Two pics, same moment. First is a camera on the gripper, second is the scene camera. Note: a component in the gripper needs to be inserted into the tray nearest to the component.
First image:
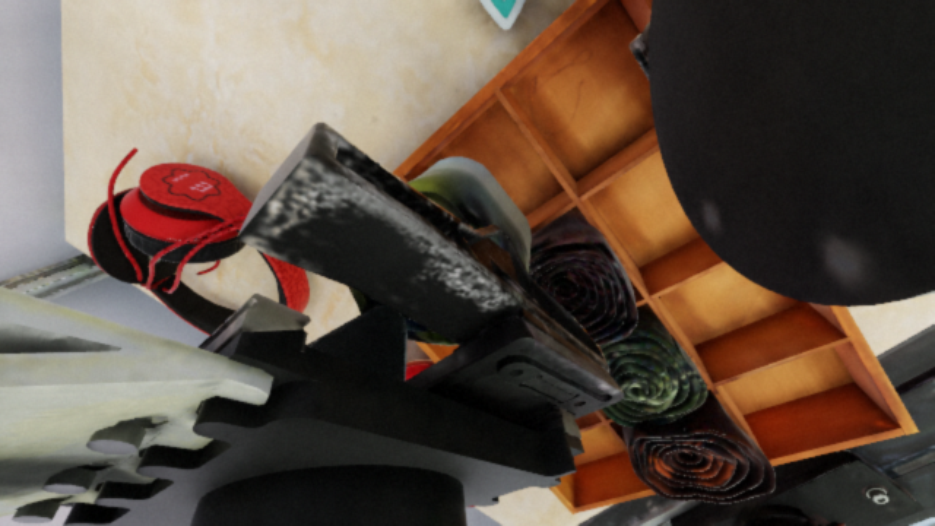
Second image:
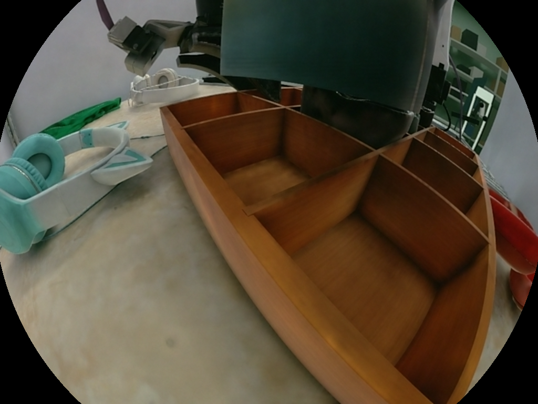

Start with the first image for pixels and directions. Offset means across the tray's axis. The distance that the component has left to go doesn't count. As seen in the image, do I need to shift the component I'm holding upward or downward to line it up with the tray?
upward

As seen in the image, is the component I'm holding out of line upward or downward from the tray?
downward

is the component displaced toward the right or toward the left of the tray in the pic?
toward the left

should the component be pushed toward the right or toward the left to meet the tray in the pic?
toward the right

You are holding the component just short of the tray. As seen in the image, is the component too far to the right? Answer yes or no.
No

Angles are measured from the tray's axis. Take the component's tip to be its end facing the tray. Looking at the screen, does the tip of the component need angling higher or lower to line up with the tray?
Lower

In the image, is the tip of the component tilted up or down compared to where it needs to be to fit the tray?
up

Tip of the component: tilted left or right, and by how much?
Left by 3°

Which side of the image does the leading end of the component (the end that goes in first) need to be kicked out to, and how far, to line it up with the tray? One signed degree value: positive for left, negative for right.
-3°
